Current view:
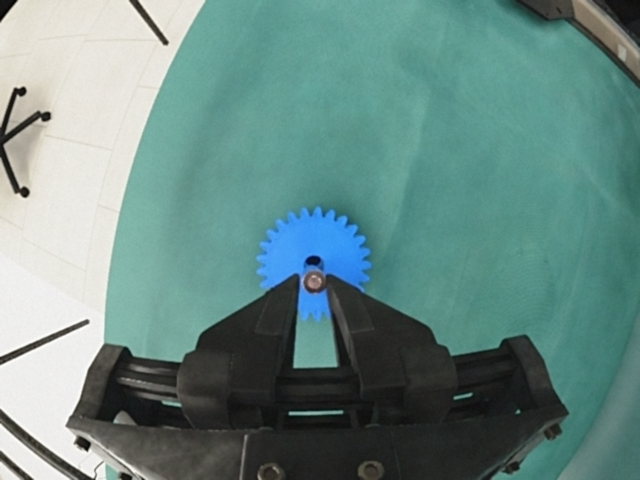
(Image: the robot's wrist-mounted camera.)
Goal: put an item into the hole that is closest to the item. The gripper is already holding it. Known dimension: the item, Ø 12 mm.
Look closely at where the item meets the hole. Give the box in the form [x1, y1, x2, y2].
[260, 220, 360, 320]
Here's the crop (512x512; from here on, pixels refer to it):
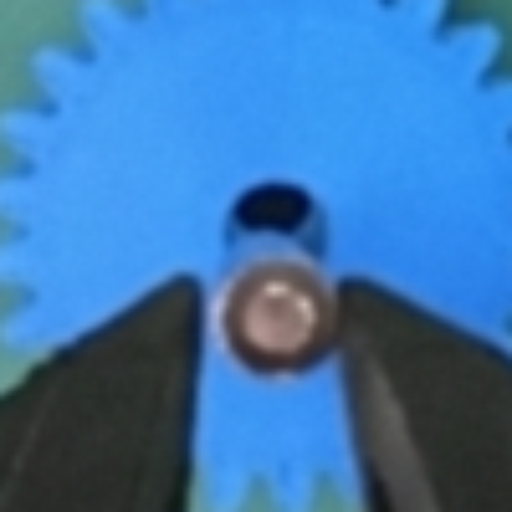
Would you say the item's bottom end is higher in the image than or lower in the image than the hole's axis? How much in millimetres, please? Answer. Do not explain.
4 mm lower
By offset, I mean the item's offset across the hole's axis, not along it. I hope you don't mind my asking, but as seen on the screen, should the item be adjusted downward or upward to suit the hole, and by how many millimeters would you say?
Upward, 4 mm
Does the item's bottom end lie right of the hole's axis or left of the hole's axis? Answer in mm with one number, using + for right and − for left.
-2
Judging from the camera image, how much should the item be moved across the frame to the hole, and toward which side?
2 mm toward the right
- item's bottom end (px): (264, 279)
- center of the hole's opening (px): (276, 232)
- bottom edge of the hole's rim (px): (277, 282)
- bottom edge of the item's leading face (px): (264, 326)
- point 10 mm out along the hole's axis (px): (278, 242)
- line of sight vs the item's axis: 5 deg
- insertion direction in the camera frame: [-0.04, -0.04, 1.00]
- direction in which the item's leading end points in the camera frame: [-0.05, 0.04, 1.00]
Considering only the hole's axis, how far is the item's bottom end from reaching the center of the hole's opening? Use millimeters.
Can't tell exactly when looking along the axis: roughly 1 to 23 mm. A side view would help.
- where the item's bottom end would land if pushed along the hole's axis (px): (262, 260)
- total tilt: 5 deg
